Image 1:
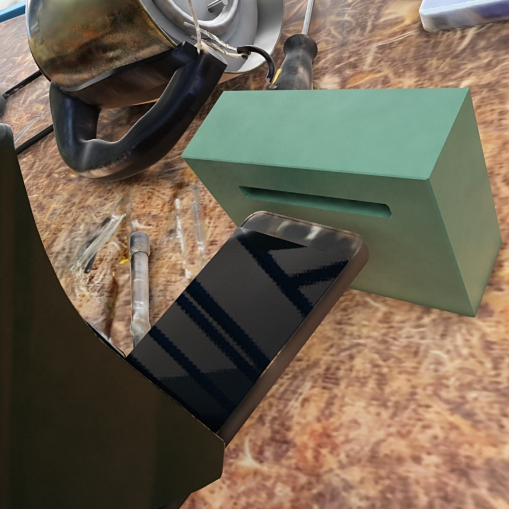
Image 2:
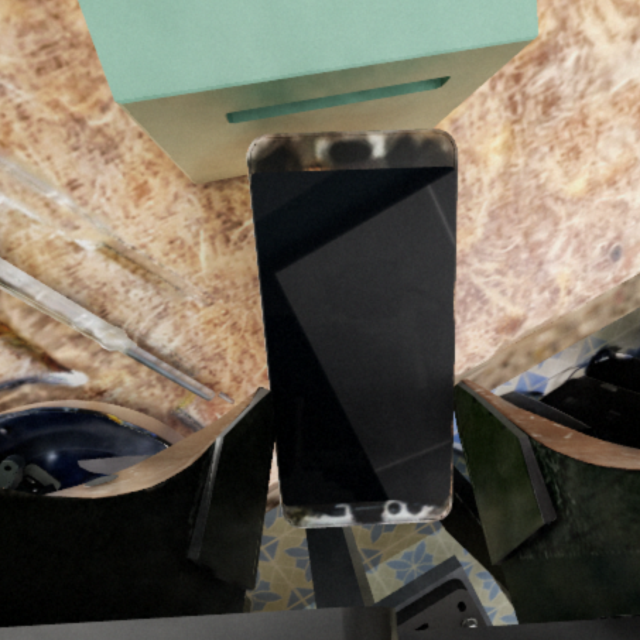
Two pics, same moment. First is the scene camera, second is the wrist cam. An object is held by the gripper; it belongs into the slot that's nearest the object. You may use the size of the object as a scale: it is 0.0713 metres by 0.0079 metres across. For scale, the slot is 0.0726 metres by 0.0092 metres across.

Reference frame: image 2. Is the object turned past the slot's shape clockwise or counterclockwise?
counterclockwise
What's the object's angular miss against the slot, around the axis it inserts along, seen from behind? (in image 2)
11 degrees counterclockwise
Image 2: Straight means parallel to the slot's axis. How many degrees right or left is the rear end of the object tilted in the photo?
10° left.
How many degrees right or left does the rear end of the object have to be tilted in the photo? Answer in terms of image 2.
10° right.
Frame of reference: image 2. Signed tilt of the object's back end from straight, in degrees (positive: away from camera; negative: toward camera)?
-6°
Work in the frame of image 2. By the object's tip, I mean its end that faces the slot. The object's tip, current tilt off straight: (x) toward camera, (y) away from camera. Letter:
y
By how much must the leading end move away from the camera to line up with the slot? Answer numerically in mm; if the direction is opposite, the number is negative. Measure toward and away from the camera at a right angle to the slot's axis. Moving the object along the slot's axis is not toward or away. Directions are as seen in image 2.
-5
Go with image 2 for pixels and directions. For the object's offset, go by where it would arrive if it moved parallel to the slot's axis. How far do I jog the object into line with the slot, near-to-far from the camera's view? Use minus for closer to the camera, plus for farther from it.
-5 mm
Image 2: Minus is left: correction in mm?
-1 mm
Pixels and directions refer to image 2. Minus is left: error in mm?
1 mm
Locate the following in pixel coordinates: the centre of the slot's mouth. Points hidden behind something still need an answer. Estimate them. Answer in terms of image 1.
(309, 200)
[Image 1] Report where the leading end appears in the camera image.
(310, 225)
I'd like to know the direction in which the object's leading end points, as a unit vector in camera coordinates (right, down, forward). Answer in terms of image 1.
[0.62, -0.74, 0.26]
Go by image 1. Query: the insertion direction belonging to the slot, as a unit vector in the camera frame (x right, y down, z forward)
[0.46, -0.82, 0.35]
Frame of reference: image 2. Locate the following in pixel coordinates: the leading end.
(352, 134)
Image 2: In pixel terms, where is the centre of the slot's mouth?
(341, 99)
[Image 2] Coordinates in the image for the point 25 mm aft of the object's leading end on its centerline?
(355, 213)
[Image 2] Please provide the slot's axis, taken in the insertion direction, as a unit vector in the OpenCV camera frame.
[-0.21, -0.92, -0.32]
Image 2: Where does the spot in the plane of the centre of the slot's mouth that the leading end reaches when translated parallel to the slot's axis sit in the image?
(346, 104)
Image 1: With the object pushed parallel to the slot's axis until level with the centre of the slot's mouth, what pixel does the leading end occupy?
(319, 209)
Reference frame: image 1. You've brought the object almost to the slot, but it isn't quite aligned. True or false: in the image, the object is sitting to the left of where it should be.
False
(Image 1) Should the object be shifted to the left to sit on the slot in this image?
Yes
